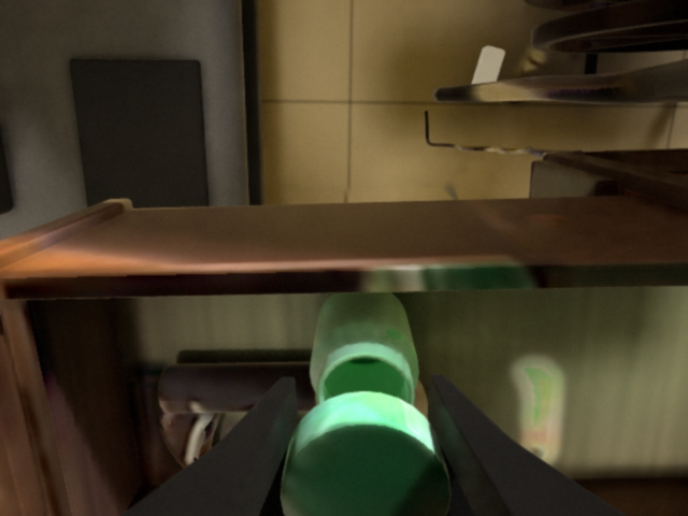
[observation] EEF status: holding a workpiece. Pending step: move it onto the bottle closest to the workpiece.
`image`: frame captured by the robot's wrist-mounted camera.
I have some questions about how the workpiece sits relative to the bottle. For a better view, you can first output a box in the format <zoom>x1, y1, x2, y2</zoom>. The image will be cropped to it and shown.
<zoom>150, 156, 510, 516</zoom>
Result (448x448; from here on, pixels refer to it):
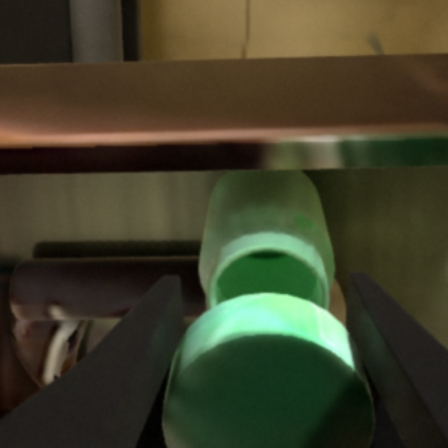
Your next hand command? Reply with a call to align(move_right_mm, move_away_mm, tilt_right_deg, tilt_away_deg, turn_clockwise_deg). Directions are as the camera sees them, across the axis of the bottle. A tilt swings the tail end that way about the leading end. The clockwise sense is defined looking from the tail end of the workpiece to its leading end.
align(0.5, 5.1, -1, 1, 0)
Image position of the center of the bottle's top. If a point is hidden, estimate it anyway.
(267, 301)
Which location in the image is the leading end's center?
(266, 376)
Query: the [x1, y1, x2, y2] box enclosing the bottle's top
[205, 245, 329, 355]
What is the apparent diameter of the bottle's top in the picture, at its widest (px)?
125 px
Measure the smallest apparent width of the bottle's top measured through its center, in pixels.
109 px
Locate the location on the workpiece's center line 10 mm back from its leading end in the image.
(268, 421)
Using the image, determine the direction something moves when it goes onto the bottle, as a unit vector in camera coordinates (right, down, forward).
[0.02, -0.28, 0.96]
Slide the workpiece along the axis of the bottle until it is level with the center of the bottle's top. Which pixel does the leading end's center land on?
(264, 279)
